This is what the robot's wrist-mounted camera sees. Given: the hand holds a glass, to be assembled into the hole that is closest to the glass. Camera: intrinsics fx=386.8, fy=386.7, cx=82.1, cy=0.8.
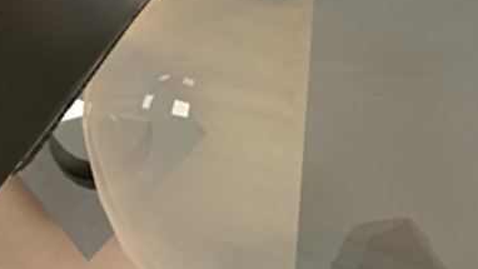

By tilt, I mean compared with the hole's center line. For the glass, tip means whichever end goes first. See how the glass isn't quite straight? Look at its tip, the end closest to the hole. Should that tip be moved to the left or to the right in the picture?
Right

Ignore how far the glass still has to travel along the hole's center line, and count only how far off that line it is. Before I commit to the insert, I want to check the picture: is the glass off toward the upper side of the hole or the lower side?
It's off toward the upper side in the picture.

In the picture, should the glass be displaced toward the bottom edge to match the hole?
Yes

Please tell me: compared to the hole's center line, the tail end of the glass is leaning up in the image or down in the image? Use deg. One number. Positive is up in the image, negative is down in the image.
-1.2

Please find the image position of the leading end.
[99, 104]

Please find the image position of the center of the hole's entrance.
[101, 132]

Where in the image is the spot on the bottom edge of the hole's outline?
[101, 190]

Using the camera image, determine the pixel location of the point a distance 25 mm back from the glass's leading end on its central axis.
[112, 106]

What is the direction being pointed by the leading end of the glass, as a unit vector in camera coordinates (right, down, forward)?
[-0.21, 0.22, 0.95]

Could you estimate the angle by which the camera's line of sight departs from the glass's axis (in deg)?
14.4

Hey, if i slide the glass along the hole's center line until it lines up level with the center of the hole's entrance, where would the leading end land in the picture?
[95, 104]

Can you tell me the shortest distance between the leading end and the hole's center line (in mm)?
15.8
